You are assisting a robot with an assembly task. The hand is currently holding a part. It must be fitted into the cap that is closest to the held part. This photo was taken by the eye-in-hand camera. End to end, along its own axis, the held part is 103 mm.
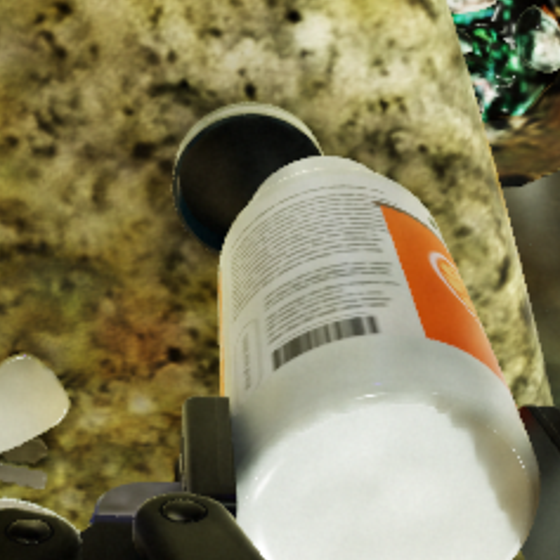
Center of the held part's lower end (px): (322, 227)
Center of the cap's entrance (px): (250, 190)
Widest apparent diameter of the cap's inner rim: 148 px
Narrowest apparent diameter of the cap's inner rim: 138 px
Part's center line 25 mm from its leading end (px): (334, 277)
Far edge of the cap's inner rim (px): (263, 257)
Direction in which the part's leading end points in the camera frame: [0.00, -0.56, 0.83]
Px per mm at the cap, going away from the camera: 3.8
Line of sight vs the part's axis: 27°
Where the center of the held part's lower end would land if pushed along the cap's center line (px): (316, 205)
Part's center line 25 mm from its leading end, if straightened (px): (333, 267)
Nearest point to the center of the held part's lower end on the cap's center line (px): (252, 211)
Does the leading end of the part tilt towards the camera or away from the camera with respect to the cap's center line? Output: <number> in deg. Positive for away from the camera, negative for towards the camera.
-5
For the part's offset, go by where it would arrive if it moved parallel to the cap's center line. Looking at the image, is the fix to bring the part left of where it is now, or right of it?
The fix is to bring it left.
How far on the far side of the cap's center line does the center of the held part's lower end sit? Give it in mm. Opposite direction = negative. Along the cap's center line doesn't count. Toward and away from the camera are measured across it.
7.1
